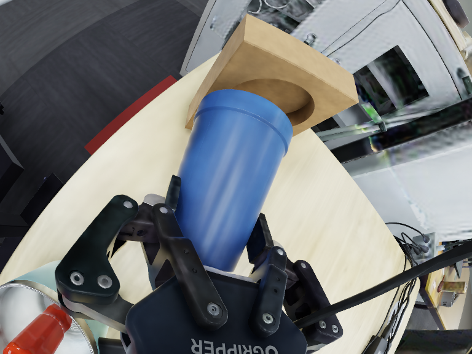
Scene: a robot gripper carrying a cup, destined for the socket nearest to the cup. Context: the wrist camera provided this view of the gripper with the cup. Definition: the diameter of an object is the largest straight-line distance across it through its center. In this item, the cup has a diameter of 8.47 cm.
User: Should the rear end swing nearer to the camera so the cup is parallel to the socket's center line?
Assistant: no
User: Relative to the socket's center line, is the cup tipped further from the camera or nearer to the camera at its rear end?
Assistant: nearer
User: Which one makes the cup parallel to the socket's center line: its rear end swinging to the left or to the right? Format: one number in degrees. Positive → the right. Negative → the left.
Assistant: 13
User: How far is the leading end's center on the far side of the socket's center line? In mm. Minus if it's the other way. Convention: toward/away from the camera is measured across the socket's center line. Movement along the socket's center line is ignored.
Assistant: -6.4
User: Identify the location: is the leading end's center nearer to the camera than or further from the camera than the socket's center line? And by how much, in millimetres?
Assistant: 6.4 mm nearer
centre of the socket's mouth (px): (268, 107)
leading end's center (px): (244, 123)
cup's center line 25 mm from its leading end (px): (235, 147)
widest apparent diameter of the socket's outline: 91 px
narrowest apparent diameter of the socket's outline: 50 px
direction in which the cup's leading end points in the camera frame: [0.32, -0.89, 0.33]
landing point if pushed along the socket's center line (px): (246, 102)
